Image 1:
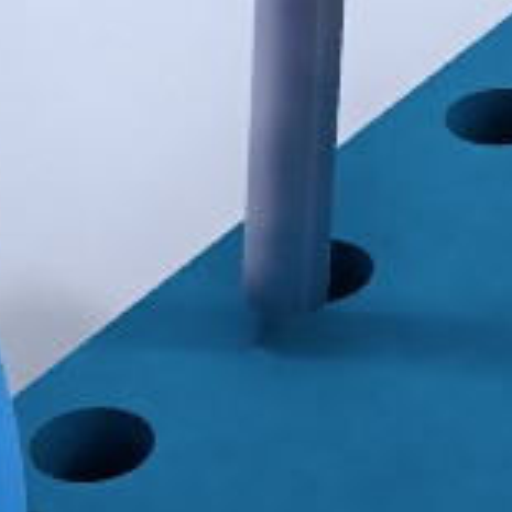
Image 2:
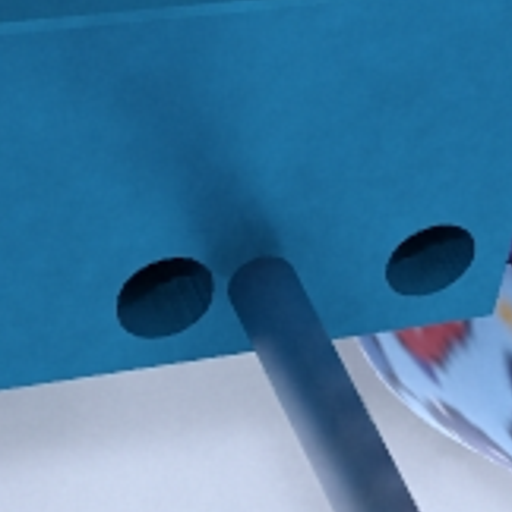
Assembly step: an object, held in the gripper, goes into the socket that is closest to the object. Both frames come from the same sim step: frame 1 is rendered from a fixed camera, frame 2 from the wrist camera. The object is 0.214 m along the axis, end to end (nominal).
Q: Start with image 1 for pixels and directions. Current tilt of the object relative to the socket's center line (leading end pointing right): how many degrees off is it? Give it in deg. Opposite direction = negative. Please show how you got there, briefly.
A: Leading end at (284, 294)
10 mm back along its center line: (295, 174)
If it were straight, that would be at (273, 171)
The difference has a component of 22.0 px right
At about 14.76 px/mm, that's 22.0 / 14.76 = 1.5 mm
Its back end leans asin(1.5 / 10) = 9° that way, so its leading end points left
So: -9
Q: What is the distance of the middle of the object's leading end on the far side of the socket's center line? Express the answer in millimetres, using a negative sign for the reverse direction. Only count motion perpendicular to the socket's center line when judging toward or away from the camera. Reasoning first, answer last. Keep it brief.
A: Image 1: leading end at (284, 294), socket at (309, 269)
Image 2: leading end at (261, 283), socket at (165, 298)
Let g be the gap along the axis, d the offset away from image 1's camera, and s the offset to the right in image 1
s ≈ -1.9 mm
In image 1 it looks -1.5 mm out along the axis: 0.84 g + 0.54 d = -1.5
In image 2 it looks 7.8 mm across the axis (right is positive): -0.96 d - 0.27 s = 7.8
Solving: g = 3.1 mm, d = -7.6 mm
So: -7.6
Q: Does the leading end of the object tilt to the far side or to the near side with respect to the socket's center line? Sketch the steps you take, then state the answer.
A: If it were straight, the object would be seen about 57° from end-on
It's seen about 54° from end-on
Its back end leans 57 - 54 = 3° to the near side, so its leading end points to the far side
So: Far side
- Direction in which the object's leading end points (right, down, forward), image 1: [-0.07, 0.87, 0.48]
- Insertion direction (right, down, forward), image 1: [0.08, 0.89, 0.44]
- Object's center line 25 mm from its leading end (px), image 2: (358, 467)
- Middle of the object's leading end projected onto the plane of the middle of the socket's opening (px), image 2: (248, 258)
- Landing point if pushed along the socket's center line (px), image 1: (287, 331)
